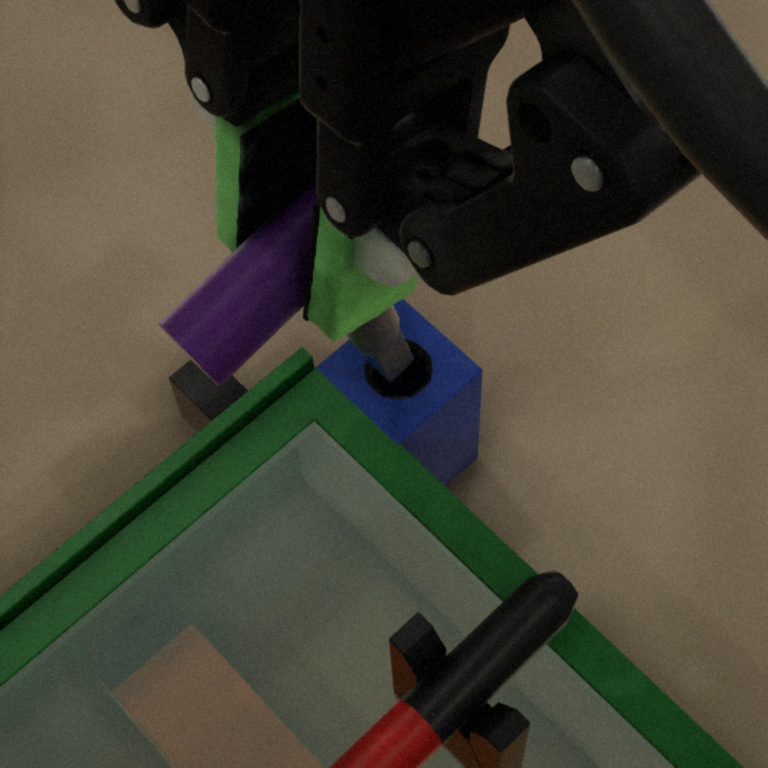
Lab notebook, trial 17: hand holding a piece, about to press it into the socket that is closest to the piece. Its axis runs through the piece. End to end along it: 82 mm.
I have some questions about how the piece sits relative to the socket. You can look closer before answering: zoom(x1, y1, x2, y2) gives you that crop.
zoom(310, 260, 480, 430)
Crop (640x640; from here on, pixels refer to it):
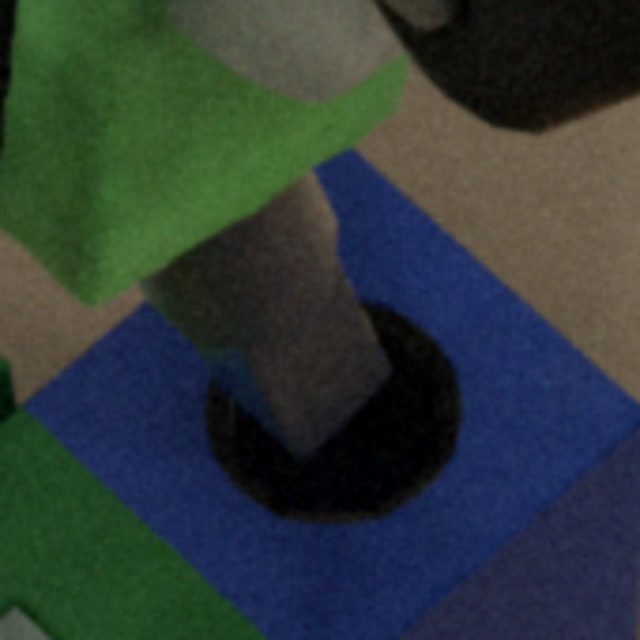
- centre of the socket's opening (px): (333, 410)
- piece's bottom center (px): (311, 390)
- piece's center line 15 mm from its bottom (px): (265, 304)
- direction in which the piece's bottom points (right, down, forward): [0.19, 0.33, 0.93]
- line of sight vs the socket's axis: 28 degrees
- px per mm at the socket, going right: 16.1
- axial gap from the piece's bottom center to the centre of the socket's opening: 4.5 mm
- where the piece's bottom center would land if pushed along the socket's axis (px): (313, 424)

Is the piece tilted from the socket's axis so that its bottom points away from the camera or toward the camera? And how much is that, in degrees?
away, 7 degrees

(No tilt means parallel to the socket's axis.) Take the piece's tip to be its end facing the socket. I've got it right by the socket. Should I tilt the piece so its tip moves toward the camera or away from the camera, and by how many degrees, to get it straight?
Tip toward the camera, 7°

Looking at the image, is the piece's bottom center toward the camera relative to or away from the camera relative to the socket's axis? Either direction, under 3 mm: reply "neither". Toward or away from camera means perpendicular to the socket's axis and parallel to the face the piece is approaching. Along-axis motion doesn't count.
neither

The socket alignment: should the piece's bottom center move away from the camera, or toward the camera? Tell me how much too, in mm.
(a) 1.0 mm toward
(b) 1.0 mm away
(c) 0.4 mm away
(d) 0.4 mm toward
b

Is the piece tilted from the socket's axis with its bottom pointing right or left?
right

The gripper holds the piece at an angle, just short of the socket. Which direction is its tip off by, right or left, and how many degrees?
Right, 9 degrees
